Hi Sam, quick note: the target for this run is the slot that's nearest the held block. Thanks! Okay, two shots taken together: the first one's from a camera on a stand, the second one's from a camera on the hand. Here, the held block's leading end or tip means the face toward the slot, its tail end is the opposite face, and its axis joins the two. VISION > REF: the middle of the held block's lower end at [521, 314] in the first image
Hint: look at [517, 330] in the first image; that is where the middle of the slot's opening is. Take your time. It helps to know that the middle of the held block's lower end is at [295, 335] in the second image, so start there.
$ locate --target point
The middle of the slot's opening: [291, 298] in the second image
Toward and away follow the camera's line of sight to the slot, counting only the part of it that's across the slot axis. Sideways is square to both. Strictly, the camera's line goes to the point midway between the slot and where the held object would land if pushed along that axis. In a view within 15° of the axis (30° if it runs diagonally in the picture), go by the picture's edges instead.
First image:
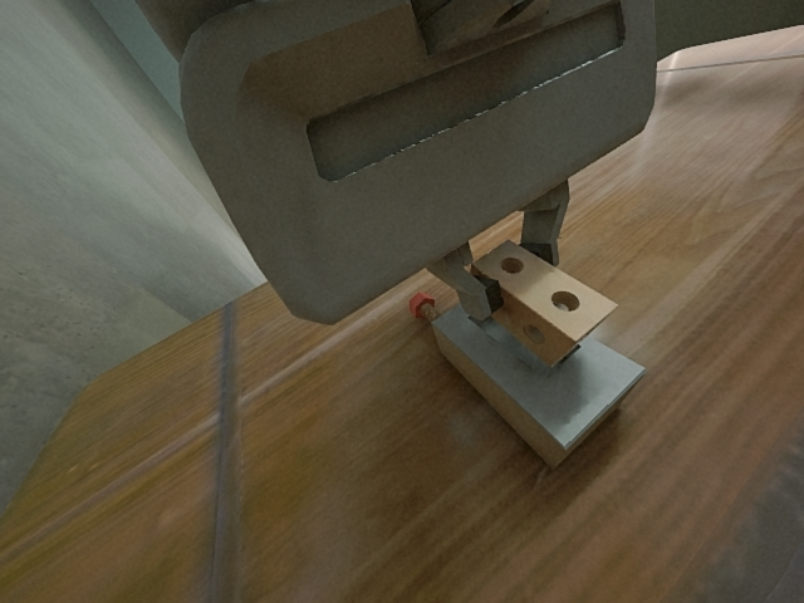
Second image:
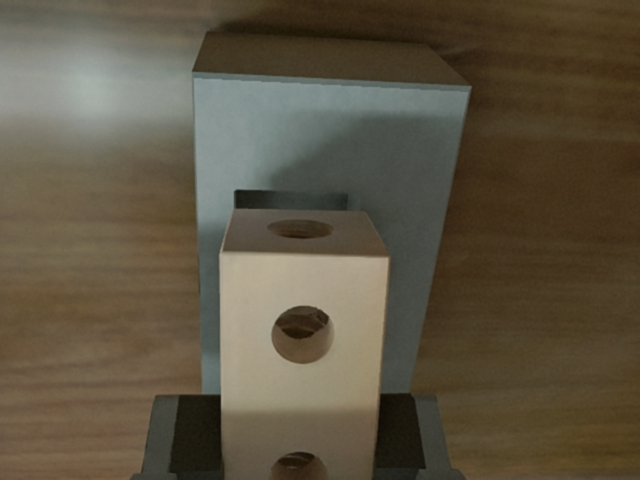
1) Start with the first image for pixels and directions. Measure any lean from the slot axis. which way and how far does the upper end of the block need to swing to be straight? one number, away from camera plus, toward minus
+7°
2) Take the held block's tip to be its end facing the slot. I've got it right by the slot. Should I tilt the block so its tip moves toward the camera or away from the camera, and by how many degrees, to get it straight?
Tip toward the camera, 7°
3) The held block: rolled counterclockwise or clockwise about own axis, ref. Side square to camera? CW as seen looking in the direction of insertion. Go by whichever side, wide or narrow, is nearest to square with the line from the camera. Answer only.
Clockwise
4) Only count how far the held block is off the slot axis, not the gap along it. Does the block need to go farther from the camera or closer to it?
Farther from the camera, by 1.2 mm.
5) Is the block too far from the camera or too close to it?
Too close to the camera, by 1.2 mm.
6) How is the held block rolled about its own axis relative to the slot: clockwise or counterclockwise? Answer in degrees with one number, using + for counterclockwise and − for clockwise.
1
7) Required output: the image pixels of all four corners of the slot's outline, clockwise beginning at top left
[467, 317], [497, 295], [581, 346], [545, 378]
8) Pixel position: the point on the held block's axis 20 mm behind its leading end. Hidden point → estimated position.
[530, 294]
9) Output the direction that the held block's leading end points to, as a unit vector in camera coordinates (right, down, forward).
[0.15, 0.57, 0.81]
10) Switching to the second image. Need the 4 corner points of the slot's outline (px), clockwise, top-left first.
[233, 189], [361, 193], [338, 385], [233, 386]
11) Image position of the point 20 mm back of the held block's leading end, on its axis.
[299, 380]
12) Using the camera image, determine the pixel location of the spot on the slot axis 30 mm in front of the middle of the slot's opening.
[298, 379]
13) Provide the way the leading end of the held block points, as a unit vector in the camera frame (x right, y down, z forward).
[-0.07, -0.30, 0.95]
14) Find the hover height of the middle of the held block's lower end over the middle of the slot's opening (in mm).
17.7
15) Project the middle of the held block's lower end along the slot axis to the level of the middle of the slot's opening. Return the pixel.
[292, 291]
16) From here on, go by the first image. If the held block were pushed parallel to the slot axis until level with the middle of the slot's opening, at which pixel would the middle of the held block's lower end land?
[520, 331]
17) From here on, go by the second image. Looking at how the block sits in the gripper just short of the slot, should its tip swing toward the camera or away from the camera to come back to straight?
Its tip should swing 13° toward the camera.
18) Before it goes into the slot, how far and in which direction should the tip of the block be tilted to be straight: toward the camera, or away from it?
13° toward the camera
